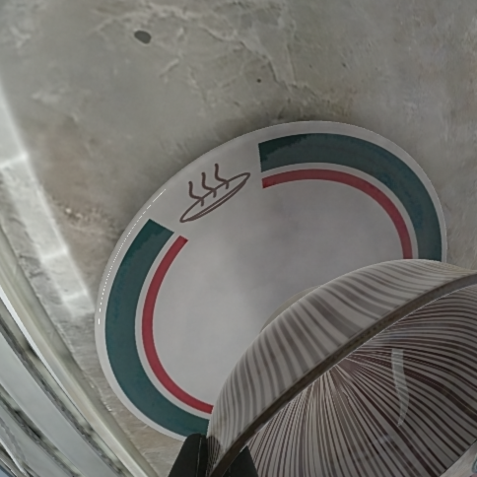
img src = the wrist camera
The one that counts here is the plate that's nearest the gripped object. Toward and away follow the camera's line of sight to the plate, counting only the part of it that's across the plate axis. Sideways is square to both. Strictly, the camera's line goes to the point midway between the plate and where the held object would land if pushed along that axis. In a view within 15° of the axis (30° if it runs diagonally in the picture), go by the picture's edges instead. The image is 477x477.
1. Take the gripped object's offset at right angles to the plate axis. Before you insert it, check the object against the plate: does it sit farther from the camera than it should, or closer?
Closer
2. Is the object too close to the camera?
Yes.
